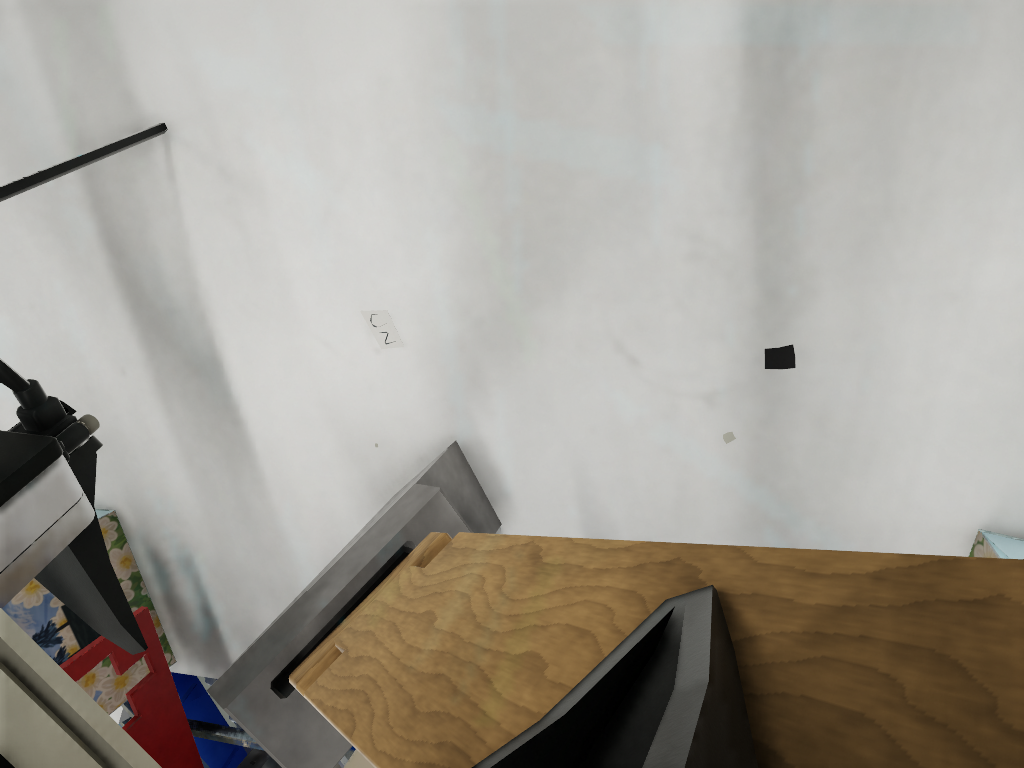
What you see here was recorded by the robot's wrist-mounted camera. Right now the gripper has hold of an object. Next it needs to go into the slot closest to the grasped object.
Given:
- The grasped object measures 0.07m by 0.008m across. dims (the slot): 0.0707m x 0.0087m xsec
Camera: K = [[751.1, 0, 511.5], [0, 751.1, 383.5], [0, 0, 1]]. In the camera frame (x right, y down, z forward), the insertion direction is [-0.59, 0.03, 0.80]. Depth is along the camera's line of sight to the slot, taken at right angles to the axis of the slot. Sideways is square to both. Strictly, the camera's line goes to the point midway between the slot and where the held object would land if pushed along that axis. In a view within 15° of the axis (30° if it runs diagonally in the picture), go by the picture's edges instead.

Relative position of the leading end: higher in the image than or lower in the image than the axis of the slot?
higher
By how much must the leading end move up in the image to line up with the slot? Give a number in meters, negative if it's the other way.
-0.006
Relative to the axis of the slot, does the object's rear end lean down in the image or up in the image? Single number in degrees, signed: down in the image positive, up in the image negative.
-1
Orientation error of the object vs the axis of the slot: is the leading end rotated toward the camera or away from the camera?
away
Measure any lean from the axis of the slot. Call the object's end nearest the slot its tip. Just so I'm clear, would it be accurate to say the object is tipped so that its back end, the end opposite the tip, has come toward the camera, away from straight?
Yes
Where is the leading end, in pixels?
(370, 607)
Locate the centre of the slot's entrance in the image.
(349, 615)
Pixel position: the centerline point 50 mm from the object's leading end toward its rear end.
(419, 625)
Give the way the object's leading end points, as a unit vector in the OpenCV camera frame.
[-0.46, 0.15, 0.88]
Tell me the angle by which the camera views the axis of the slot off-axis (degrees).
28°
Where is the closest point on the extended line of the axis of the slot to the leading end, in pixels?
(367, 624)
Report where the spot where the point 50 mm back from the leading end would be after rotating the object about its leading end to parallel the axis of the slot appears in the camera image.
(443, 642)
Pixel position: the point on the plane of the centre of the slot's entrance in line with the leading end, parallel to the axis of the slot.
(353, 599)
